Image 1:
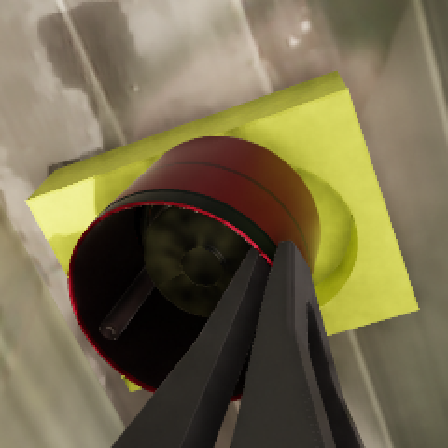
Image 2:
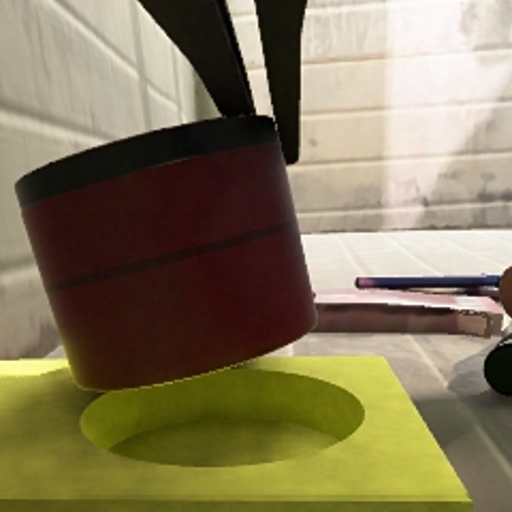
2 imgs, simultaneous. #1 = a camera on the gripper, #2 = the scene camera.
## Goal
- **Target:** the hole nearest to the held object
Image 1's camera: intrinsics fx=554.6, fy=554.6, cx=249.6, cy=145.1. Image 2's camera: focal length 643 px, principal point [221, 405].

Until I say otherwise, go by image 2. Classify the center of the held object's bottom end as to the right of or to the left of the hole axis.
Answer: Left
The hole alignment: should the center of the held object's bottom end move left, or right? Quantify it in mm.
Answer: Right, 6 mm
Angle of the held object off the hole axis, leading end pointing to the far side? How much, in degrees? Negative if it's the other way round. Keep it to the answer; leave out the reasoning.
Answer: -4
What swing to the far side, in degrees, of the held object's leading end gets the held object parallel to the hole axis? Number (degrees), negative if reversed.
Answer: +4
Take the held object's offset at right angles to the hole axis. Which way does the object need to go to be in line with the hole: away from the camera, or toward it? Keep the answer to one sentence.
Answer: It needs to go toward the camera.
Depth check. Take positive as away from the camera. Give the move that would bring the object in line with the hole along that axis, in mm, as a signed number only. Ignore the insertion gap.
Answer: -19
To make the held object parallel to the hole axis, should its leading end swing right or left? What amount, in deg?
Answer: Left, 12 degrees
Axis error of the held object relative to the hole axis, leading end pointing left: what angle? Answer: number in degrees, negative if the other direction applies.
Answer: -12
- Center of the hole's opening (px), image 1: [267, 246]
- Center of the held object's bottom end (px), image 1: [228, 222]
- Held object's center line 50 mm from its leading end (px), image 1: [176, 308]
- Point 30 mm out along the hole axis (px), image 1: [267, 292]
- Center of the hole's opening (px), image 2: [221, 408]
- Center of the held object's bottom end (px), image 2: [197, 351]
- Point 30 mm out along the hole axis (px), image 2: [217, 284]
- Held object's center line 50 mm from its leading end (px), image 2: [145, 158]
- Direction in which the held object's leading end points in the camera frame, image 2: [0.24, 0.94, 0.26]
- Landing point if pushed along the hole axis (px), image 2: [198, 385]
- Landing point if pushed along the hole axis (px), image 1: [230, 210]
